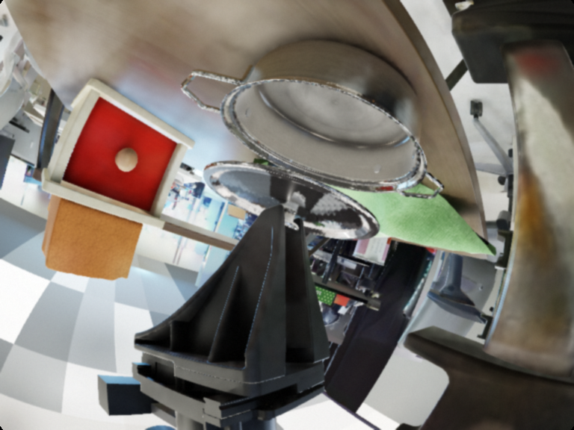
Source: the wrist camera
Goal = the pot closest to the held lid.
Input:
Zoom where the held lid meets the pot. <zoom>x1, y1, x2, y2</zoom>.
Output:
<zoom>160, 0, 500, 340</zoom>
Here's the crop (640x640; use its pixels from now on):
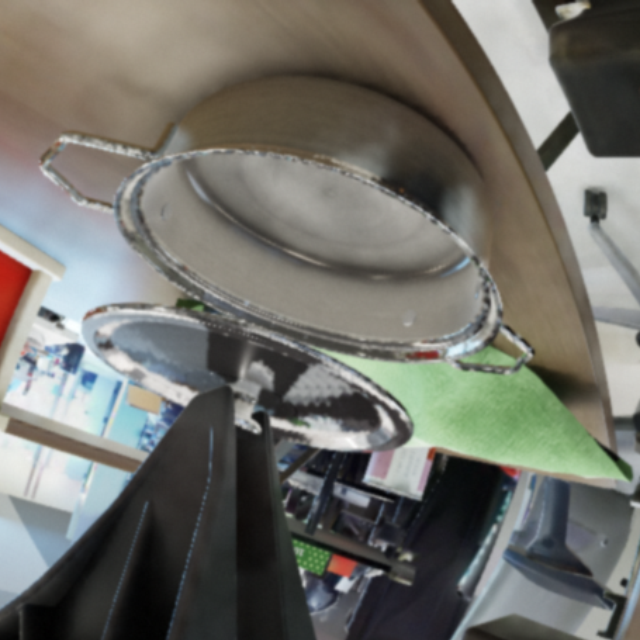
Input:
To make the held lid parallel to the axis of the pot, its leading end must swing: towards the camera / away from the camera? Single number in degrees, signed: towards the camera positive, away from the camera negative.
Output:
6
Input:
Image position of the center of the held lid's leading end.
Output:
[243, 387]
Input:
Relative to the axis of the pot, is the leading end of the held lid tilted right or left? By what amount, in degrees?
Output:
left, 1°
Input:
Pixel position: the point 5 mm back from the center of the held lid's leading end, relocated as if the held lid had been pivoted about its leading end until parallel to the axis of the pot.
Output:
[237, 403]
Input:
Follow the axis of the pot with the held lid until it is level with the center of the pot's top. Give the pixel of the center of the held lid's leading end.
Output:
[271, 308]
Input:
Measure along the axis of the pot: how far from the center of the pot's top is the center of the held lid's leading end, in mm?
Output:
25.4 mm
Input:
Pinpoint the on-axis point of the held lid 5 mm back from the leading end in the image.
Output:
[238, 403]
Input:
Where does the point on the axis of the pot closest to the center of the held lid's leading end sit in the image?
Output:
[266, 380]
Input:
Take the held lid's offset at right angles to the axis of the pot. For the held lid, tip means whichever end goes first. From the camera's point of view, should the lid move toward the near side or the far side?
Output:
Toward the near side.
